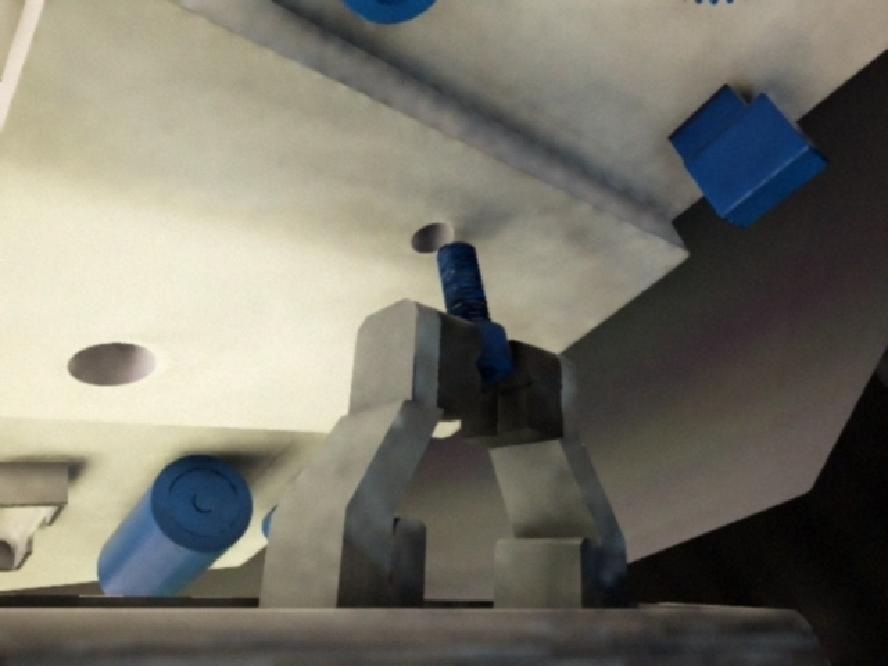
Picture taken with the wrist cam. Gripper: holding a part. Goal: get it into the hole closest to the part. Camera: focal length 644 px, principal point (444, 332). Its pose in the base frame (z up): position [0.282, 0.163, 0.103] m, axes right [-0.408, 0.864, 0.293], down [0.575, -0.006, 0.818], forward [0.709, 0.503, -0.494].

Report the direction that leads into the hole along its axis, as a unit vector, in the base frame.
[0.00, 0.00, -1.00]
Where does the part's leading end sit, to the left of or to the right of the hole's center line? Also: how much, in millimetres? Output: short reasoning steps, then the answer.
Leading end at (455, 252), hole at (432, 238)
Gap along the axis ≈ 5.2 mm
Pushed straight in, it lands at (448, 233)
Its miss has a component of 16.2 px to the right
Scale that way ≈ 4.84 px/mm
Offset = 16.2 / 4.84 = 3.3 mm
=> 3.3 mm right
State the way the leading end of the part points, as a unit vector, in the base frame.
[-0.08, 0.13, -0.99]
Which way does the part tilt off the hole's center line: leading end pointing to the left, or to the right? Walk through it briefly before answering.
Leading end at (455, 252)
20 mm back along its center line: (472, 337)
If it were straight, that would be at (487, 333)
The difference has a component of 15.8 px to the left
At about 5.33 px/mm, that's 15.8 / 5.33 = 3.0 mm
Its rear end leans asin(3.0 / 20) = 9° that way, so its leading end points to the right
=> right
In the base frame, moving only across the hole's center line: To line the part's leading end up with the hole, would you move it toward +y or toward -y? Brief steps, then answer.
Move to the right ≈ -3.3 mm, along [-0.62, 0.78, 0.00]
Move further from the camera ≈ -0.3 mm, along [0.78, 0.62, 0.00]
y: -3.3 × 0.78 + -0.3 × 0.62 = -2.8 mm
=> -y
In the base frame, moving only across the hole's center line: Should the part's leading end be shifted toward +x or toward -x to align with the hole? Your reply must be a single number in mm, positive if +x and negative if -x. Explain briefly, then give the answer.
Move to the right ≈ -3.3 mm, along [-0.62, 0.78, 0.00]
Move further from the camera ≈ -0.3 mm, along [0.78, 0.62, 0.00]
x: -3.3 × -0.62 + -0.3 × 0.78 = 1.8 mm
=> 1.8
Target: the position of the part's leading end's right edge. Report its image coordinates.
(475, 247)
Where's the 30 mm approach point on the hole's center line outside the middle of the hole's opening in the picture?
(479, 360)
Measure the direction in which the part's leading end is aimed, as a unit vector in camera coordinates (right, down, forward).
[-0.15, -0.85, 0.50]
